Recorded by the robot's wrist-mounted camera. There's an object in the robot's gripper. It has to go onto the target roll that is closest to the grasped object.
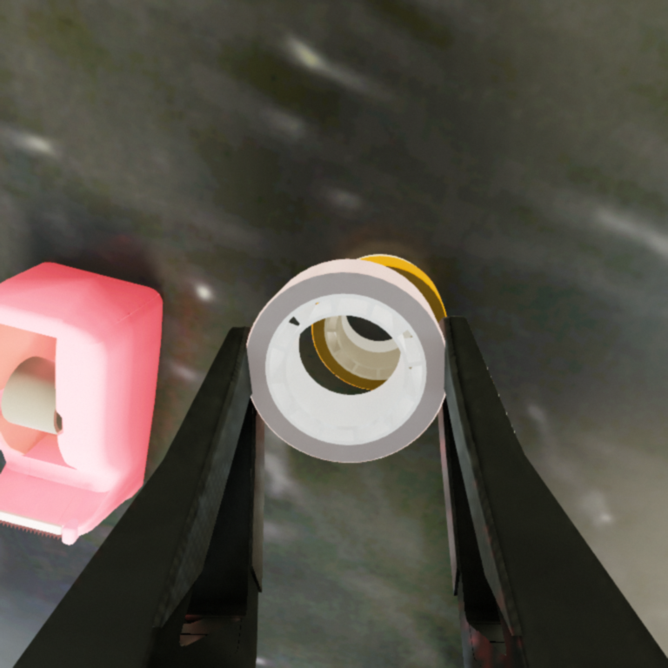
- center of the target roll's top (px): (378, 331)
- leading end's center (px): (349, 347)
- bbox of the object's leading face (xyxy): [262, 259, 439, 427]
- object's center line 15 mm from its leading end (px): (345, 369)
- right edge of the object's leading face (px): (439, 355)
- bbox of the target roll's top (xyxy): [311, 264, 447, 390]
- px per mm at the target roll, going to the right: 3.2
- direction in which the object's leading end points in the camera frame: [0.09, -0.29, 0.95]
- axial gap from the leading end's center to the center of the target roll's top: 31.6 mm
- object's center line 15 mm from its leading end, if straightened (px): (345, 374)
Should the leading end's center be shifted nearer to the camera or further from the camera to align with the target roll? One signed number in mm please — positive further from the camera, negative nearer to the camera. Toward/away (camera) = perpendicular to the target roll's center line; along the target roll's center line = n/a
7.1
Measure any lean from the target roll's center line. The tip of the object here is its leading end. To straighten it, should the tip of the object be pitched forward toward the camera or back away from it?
The tip should be pitched forward toward the camera.
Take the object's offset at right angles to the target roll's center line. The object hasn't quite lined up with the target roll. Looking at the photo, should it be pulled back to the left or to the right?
It should be pulled back to the right.
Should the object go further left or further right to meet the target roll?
right
